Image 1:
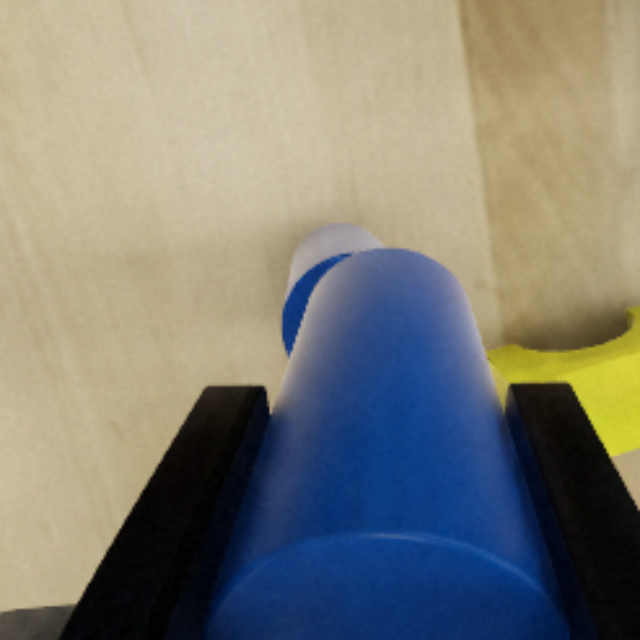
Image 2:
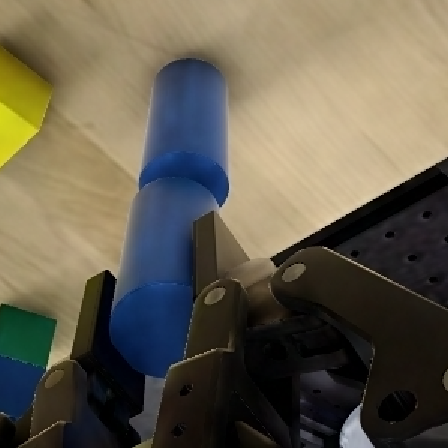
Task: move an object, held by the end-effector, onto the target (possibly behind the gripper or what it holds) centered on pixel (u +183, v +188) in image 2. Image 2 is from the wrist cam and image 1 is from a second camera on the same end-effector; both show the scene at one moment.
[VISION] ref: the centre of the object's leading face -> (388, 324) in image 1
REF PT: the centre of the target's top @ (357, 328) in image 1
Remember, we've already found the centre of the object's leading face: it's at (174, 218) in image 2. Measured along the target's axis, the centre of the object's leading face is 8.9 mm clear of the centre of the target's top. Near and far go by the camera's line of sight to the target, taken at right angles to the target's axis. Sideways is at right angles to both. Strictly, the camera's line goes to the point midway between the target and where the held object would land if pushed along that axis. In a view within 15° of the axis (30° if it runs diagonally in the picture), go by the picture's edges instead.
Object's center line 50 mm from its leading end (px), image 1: (386, 567)
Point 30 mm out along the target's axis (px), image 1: (375, 388)
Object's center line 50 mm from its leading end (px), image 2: (169, 309)
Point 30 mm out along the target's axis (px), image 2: (179, 253)
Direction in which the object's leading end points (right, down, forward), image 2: [0.02, -0.42, 0.91]
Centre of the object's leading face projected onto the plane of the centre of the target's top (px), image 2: (175, 200)
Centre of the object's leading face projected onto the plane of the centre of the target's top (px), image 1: (382, 312)
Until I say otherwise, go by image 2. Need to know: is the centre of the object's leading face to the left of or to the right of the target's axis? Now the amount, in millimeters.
Left, 2 mm
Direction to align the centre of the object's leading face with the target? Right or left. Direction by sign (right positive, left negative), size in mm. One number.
2
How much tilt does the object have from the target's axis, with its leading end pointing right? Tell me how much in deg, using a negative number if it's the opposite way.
-1
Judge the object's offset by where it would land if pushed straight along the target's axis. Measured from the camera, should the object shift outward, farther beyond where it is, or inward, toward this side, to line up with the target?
Inward
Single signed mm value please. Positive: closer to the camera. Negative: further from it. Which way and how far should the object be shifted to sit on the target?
5
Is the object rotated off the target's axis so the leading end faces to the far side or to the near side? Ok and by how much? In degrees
Far side, 14°
